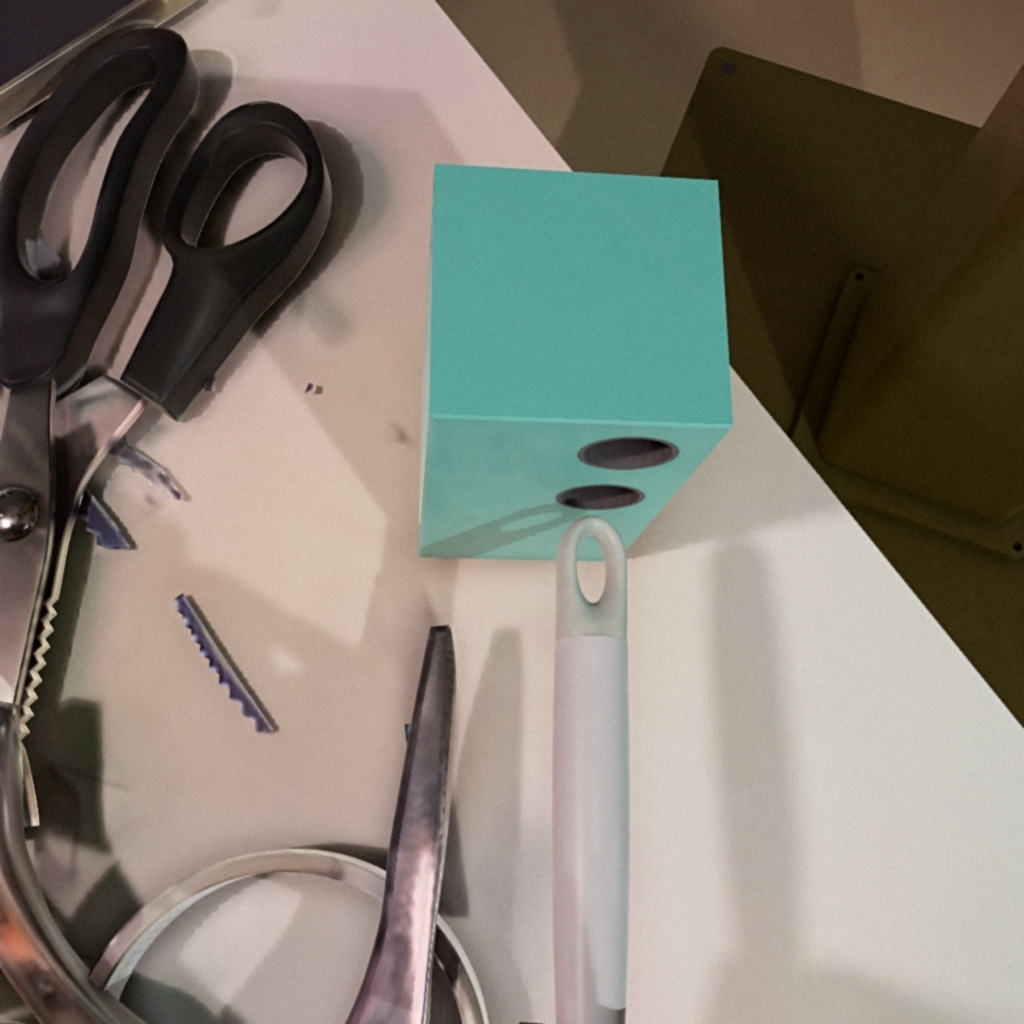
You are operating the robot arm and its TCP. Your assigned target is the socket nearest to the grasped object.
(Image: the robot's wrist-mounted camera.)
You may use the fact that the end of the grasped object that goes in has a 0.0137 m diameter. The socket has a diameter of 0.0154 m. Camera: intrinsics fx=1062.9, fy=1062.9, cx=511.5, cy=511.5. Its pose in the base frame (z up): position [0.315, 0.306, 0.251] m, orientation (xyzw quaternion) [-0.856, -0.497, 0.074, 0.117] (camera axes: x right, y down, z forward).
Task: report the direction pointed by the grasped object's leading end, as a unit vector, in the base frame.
[-0.86, 0.51, -0.06]
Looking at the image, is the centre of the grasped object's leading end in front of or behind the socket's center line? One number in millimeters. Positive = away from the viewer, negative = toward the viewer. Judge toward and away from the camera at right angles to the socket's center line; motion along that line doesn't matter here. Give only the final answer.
0.4
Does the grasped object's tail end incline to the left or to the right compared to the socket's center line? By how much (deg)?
1.1 degrees left
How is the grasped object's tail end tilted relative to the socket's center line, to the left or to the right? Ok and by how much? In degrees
1.1 degrees left
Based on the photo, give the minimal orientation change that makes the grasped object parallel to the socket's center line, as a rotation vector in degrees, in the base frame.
[2, 3, 1]
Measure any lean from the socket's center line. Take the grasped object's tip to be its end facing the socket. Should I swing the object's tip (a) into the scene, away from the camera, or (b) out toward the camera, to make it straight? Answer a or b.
b
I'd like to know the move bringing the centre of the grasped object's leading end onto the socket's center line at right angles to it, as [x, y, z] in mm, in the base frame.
[0.9, 1.5, 0.5]
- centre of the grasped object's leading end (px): [591, 517]
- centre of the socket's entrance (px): [600, 497]
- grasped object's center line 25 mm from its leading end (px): [591, 644]
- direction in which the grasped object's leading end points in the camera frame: [0.02, -0.94, 0.33]
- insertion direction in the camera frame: [0.00, -0.96, 0.27]
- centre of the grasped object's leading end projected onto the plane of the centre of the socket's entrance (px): [590, 498]
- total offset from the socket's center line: 1.8 mm
